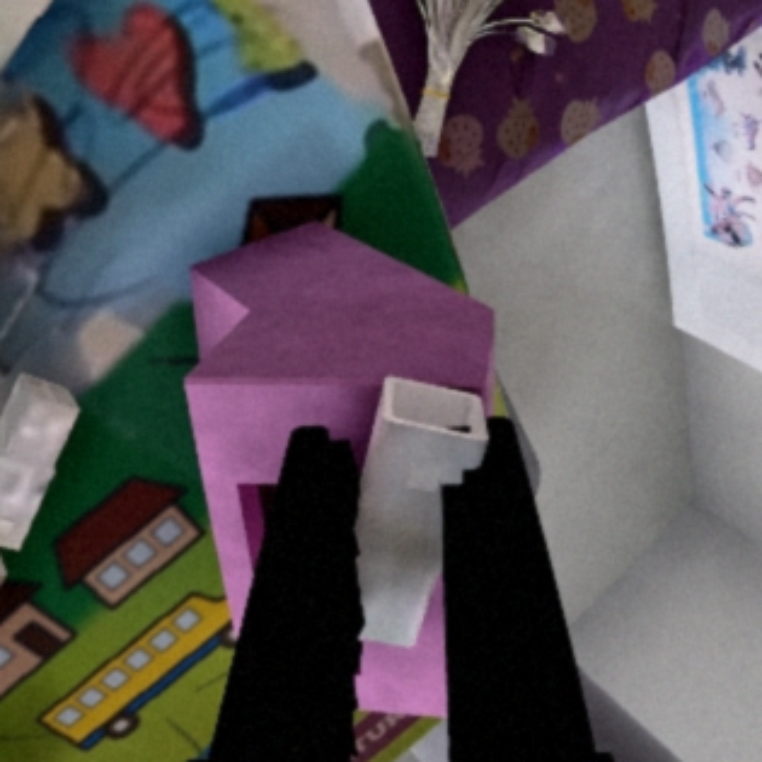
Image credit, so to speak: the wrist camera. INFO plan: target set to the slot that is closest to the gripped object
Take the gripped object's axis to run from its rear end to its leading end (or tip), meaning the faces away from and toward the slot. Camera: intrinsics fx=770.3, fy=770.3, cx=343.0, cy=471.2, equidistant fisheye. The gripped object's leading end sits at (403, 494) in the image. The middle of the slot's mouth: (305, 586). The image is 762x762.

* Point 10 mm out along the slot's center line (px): (283, 639)
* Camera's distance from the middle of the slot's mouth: 9.8 cm
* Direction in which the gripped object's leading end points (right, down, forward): [0.07, -0.51, 0.86]
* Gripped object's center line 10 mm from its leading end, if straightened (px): (387, 549)
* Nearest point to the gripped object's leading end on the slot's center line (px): (296, 607)
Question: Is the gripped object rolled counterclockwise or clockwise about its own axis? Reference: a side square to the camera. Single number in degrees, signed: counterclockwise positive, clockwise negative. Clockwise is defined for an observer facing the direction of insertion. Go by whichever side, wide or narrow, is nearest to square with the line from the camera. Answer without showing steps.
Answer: -13
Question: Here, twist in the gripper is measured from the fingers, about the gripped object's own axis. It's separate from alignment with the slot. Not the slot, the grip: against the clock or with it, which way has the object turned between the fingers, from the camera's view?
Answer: with
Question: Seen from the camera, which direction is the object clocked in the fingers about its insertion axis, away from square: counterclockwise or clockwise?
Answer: clockwise
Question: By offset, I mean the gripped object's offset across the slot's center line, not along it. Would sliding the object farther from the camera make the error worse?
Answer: No
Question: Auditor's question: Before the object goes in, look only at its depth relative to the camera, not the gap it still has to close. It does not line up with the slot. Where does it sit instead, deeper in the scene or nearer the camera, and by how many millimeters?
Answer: Nearer the camera, 20.6 mm
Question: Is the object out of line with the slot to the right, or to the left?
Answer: right
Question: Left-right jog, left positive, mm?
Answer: 7.1 mm
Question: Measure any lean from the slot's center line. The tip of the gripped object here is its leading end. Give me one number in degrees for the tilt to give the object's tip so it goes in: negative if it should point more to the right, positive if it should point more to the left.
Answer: -8°
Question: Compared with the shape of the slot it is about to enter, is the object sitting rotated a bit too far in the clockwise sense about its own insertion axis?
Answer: Yes
